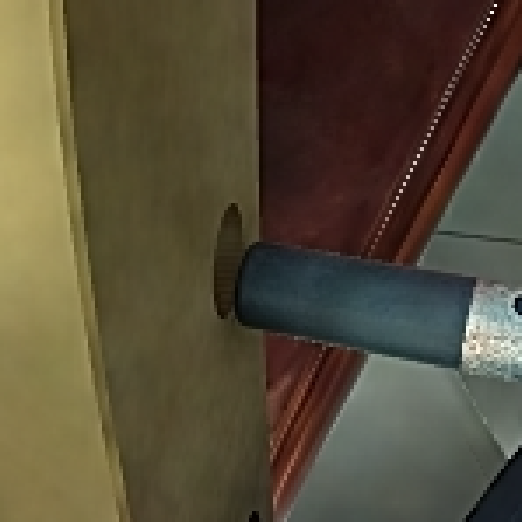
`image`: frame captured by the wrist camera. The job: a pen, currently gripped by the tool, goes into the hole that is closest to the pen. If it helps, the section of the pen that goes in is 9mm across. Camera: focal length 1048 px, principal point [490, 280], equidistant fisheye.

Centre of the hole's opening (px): [228, 261]
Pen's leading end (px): [245, 282]
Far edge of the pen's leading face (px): [257, 283]
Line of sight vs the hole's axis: 76 deg
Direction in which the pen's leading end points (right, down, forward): [-0.98, -0.18, 0.04]
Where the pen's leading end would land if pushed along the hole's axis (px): [235, 281]
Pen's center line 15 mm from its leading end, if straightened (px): [397, 297]
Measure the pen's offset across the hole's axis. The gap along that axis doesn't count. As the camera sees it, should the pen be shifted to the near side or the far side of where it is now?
the near side
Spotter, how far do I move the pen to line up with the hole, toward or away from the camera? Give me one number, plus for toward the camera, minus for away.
+3.5 mm
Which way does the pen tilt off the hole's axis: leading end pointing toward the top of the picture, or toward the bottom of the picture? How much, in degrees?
5 deg up
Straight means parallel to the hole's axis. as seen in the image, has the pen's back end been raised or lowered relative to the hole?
it's been lowered.
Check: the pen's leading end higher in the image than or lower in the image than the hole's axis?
Lower
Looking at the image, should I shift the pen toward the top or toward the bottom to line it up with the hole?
Shift it toward the top of the image.
